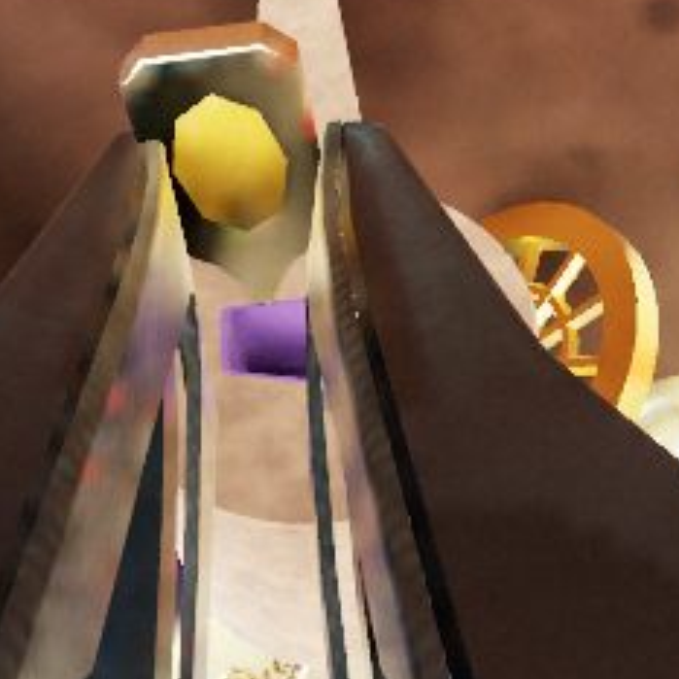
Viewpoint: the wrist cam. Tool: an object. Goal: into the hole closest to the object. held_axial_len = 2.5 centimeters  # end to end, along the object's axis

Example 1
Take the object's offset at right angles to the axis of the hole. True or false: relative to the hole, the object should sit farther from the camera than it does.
True
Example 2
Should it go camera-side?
No.
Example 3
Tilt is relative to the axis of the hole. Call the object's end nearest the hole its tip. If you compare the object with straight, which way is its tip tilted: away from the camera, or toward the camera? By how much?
Toward the camera, 4 degrees
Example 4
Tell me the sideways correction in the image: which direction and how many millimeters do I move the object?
Right, 3.4 mm
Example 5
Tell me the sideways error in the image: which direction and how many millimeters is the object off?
Left, 3.4 mm
